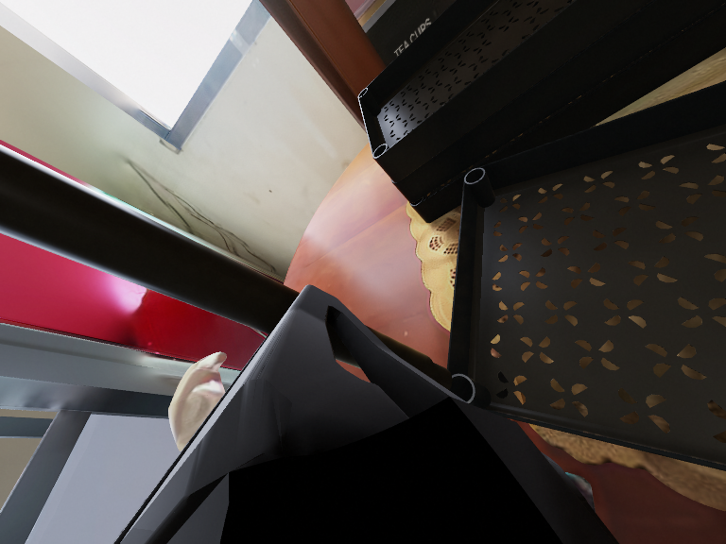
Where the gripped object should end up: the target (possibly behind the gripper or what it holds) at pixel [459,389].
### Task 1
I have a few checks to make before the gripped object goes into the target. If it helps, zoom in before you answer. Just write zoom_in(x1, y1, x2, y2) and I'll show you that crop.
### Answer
zoom_in(400, 340, 500, 440)
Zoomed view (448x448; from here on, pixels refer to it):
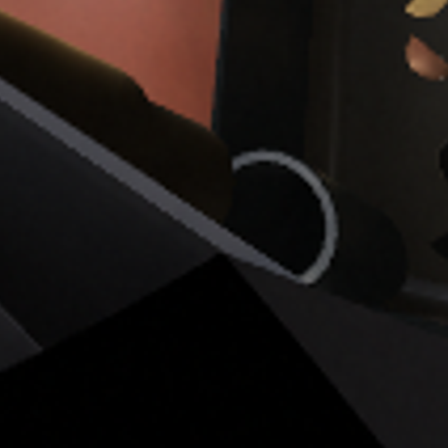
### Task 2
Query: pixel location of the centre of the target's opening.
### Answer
(268, 220)
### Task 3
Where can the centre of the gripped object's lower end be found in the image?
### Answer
(185, 183)
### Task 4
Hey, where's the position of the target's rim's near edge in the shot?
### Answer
(322, 242)
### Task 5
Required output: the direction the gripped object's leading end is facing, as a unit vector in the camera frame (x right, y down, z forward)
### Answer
[0.74, 0.47, 0.49]
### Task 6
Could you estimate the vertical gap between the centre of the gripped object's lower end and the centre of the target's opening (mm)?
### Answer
26.2 mm
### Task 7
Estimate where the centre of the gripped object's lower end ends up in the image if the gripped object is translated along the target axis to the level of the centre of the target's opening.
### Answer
(269, 216)
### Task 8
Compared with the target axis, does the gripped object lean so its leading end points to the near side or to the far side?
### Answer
near side
